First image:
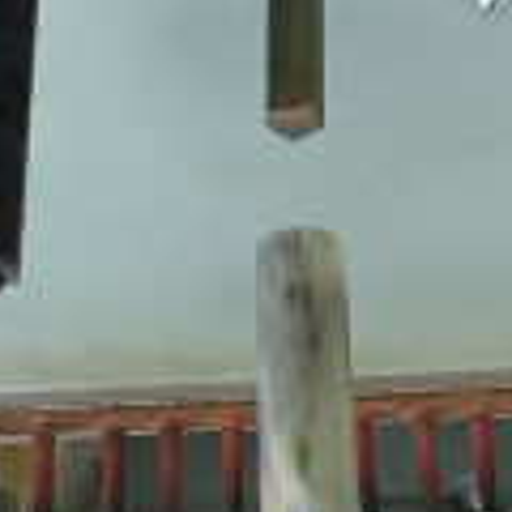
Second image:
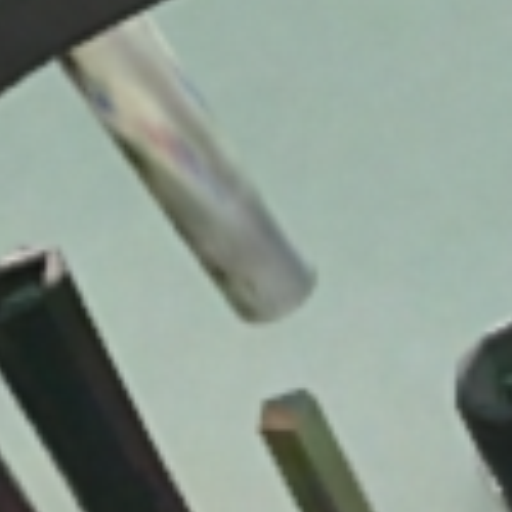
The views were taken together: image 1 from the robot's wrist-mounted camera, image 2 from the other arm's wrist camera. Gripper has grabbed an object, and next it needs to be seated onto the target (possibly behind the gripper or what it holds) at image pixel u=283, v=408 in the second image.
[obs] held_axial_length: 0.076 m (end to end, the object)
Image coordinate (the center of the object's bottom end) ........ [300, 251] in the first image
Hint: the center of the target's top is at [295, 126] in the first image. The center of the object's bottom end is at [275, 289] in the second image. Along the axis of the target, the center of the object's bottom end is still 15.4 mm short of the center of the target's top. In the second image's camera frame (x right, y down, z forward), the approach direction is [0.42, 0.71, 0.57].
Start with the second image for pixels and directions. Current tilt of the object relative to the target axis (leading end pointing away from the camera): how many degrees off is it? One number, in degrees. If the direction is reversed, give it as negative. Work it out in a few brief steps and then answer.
If it were straight, the object would be seen about 56° from end-on
It's seen about 52° from end-on
Its back end leans 56 - 52 = 4° towards the camera, so its leading end points away from the camera
=> 4
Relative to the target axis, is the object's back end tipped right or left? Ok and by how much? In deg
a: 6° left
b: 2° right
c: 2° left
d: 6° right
a
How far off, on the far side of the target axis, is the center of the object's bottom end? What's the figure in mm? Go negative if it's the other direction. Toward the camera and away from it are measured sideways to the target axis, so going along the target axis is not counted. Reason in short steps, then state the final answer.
The second image: leading end at [275, 289], target at [283, 408]
The first image: leading end at [300, 251], target at [295, 126]
Let g be the gap along the axis, d the offset away from the second image's camera, and s the offset to the right in the second image
s ≈ 6.1 mm
In the second image it looks 14.7 mm out along the axis: 0.8 g + 0.6 d - 0.01 s = 14.7
In the first image it looks 0.1 mm across the axis (right is positive): 0.85 d - 0.53 s = 0.1
Solving: g = 15.5 mm, d = 3.9 mm
=> 3.9
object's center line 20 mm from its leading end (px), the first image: [305, 381]
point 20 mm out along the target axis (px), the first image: [299, 260]
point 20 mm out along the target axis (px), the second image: [228, 300]
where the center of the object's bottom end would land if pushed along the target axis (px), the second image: [316, 372]
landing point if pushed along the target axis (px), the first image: [297, 154]
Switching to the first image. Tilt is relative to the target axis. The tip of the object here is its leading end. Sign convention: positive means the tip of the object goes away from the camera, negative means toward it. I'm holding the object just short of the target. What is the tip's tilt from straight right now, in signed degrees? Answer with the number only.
7
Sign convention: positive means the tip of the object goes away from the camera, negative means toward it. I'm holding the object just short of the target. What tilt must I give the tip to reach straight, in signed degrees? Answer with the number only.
-7
